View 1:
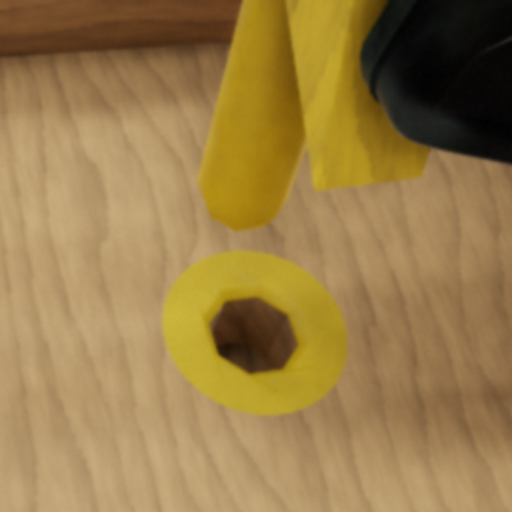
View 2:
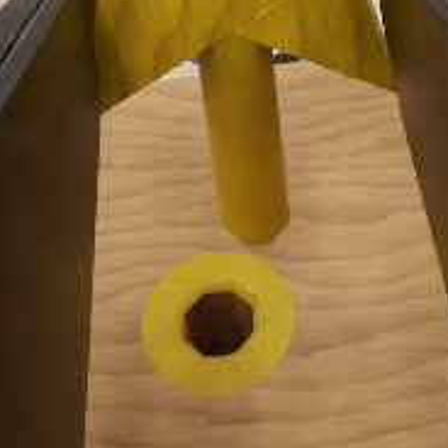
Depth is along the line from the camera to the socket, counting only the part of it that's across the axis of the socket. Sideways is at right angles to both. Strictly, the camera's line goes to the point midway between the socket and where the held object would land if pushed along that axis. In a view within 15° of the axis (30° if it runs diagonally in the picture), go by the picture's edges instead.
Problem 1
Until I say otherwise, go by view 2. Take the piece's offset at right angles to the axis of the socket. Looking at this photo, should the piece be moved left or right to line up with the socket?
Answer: It should be moved left.

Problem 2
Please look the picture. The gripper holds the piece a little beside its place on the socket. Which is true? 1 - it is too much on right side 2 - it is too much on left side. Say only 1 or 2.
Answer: 1

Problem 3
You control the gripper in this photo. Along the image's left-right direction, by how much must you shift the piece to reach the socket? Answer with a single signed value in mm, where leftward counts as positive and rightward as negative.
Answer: +9 mm

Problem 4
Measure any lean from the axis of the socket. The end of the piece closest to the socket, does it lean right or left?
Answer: It leans left.

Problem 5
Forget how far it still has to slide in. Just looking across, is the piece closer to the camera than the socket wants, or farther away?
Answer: farther away
